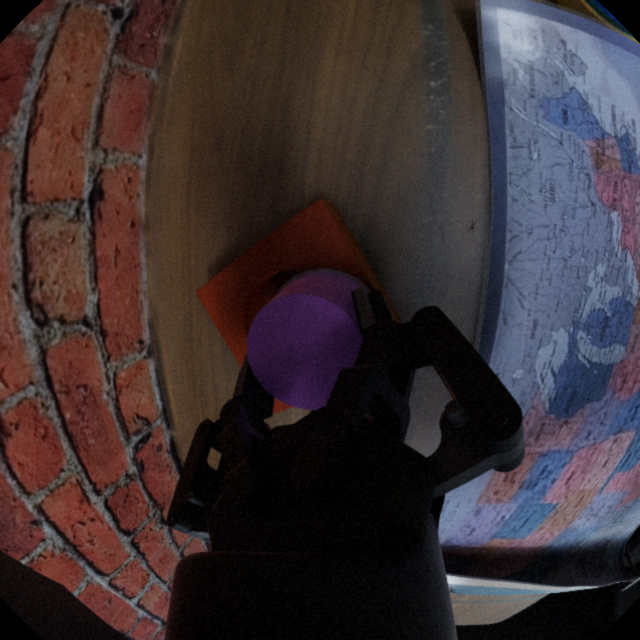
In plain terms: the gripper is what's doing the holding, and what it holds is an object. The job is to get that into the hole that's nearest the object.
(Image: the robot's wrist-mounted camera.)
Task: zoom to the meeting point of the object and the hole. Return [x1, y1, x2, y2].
[130, 160, 440, 470]
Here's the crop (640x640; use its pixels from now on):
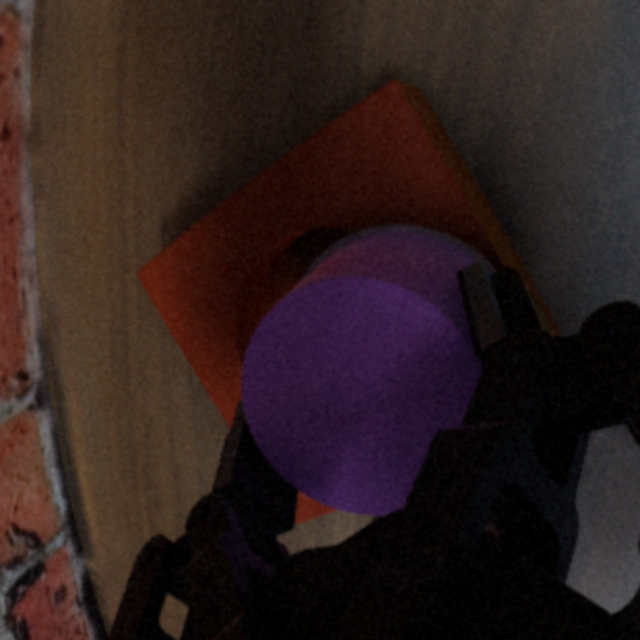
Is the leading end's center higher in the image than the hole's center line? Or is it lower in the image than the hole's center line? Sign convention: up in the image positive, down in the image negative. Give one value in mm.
+3.8
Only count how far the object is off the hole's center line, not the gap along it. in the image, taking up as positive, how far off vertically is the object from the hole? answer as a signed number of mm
+3.8 mm
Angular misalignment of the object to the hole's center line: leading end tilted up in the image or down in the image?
Down
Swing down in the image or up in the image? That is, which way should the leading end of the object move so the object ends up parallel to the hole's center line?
Up
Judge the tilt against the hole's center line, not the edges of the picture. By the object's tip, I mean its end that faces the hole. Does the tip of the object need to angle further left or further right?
Further right
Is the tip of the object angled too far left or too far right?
Too far left
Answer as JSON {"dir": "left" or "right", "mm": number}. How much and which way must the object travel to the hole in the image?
{"dir": "left", "mm": 24.5}
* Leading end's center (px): [401, 345]
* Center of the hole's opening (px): [335, 343]
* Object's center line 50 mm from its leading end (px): [359, 401]
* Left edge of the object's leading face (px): [288, 336]
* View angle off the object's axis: 19°
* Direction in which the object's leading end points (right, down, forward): [0.21, -0.24, 0.95]
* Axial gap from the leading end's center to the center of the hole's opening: 5.3 mm
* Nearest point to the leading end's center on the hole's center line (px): [329, 349]
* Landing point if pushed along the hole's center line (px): [406, 340]
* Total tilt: 6°
